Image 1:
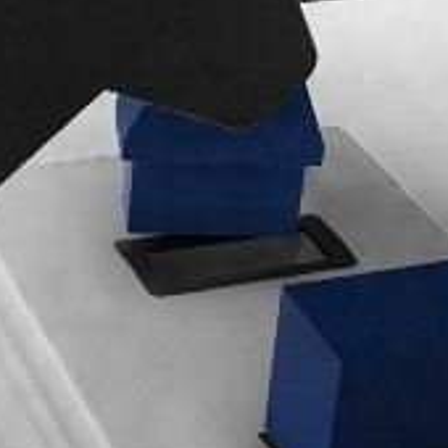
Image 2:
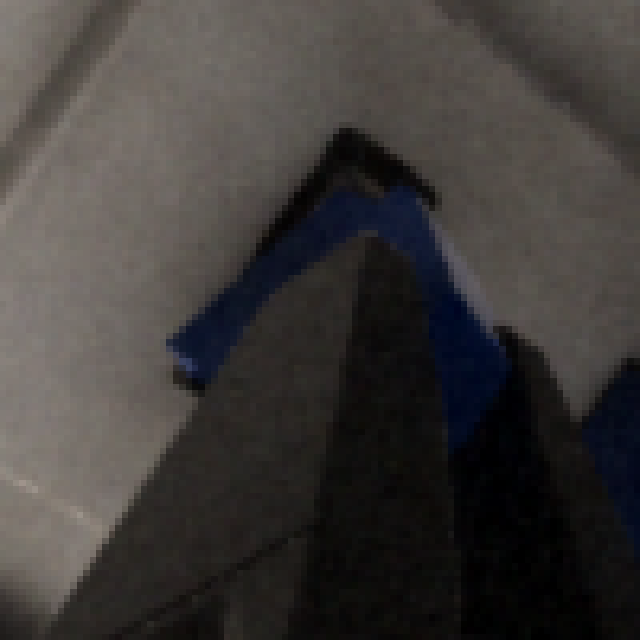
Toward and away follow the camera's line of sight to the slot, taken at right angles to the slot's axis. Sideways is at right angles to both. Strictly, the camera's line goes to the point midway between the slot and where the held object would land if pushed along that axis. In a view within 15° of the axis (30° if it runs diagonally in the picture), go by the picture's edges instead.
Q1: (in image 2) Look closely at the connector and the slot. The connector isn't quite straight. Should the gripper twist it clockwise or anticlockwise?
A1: anticlockwise
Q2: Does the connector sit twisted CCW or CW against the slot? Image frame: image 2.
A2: It sits twisted 16° CW.
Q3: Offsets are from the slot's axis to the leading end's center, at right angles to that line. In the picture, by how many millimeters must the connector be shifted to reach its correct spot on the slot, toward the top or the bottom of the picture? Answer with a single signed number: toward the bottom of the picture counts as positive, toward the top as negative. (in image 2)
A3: -2 mm
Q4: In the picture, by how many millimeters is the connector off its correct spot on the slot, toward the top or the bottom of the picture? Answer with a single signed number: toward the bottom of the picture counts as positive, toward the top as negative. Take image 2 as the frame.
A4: +2 mm
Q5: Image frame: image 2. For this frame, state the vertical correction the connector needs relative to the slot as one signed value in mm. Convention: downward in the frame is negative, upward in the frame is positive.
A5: +2 mm
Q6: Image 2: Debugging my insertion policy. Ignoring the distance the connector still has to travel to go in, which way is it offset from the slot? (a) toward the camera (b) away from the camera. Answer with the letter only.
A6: a
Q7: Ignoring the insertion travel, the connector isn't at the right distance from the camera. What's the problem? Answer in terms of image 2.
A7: It's too close to the camera.
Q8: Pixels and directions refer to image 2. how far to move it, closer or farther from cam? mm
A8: farther, 4 mm
